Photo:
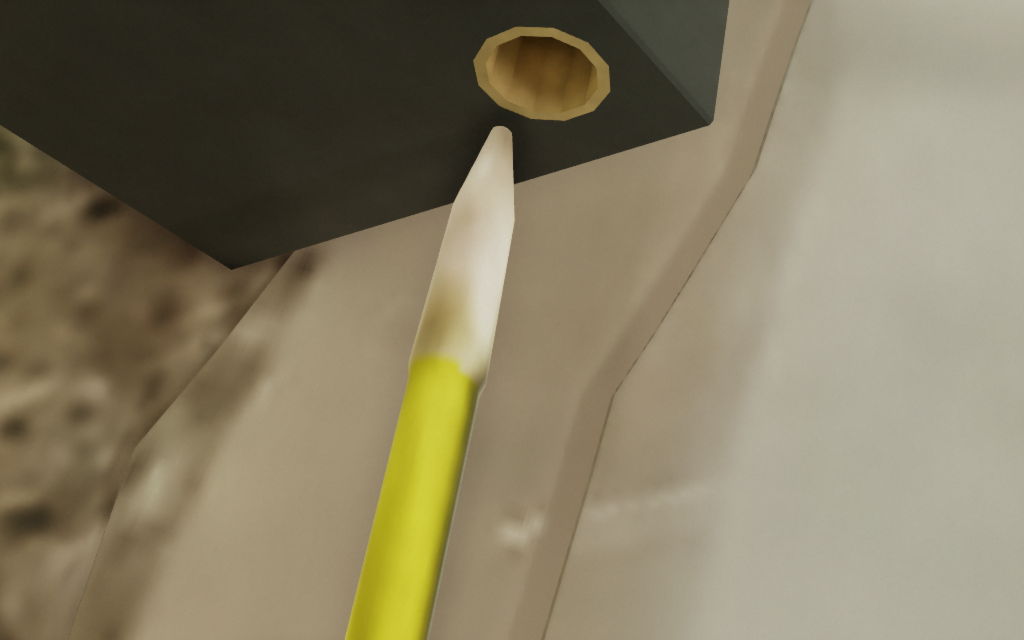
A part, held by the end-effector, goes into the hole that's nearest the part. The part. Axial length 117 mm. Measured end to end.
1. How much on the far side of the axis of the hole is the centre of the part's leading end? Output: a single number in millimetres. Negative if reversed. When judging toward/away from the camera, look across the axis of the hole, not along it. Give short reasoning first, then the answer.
Leading end at x=501, y=132, hole at x=541, y=76
Gap along the axis ≈ 0.8 mm
Pushed straight in, it lands at x=503, y=125
Its miss has a component of 56.8 px away from the camera
Scale that way ≈ 7.26 px/mm
Offset = 56.8 / 7.26 = 7.8 mm
So: +7.8
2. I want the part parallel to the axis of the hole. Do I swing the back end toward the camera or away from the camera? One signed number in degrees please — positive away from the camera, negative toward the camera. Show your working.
Leading end at x=501, y=132
30 mm back along its center line: x=429, y=450
If it were straight, that would be at x=427, y=449
The difference has a component of 0.6 px away from the camera
At about 4.39 px/mm, that's 0.6 / 4.39 = 0.1 mm
Its back end leans asin(0.1 / 30) = 0° that way
So: 0
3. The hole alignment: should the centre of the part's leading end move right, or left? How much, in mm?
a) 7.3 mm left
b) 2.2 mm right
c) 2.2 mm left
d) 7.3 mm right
b
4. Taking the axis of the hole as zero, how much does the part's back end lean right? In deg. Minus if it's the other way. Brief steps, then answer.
Leading end at x=501, y=132
30 mm back along its center line: x=429, y=450
If it were straight, that would be at x=427, y=449
The difference has a component of 2.4 px right
At about 13.19 px/mm, that's 2.4 / 13.19 = 0.2 mm
Its back end leans asin(0.2 / 30) = 0° that way
So: 0
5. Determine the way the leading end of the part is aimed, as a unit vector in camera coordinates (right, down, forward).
[0.18, -0.88, 0.44]
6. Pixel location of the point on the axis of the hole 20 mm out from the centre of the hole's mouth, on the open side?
x=495, y=286
